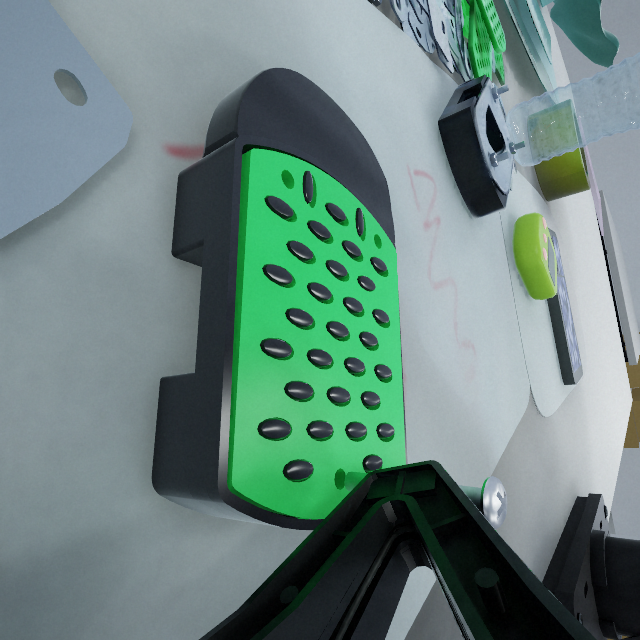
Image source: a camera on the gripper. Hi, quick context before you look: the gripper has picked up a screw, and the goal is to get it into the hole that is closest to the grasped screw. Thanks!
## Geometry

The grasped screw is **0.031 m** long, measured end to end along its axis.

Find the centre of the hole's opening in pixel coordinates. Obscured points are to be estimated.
(340, 479)
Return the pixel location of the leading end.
(350, 481)
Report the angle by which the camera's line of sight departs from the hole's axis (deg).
55
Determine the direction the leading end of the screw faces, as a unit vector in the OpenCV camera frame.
[-0.73, 0.13, 0.67]
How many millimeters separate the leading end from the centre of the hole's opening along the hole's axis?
4 mm
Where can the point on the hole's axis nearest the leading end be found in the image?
(356, 480)
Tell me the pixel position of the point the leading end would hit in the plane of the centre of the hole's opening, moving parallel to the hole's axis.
(334, 480)
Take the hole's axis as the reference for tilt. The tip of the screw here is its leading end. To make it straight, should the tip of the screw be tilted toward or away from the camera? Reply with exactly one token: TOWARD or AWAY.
TOWARD
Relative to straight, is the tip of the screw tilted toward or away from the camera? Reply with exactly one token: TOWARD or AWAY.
AWAY
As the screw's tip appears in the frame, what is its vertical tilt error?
Tip tilted up
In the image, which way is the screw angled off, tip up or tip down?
Tip up
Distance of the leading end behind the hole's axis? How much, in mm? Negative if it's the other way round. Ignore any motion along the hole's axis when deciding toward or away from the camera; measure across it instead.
-2
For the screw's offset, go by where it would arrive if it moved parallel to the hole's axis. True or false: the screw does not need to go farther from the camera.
False
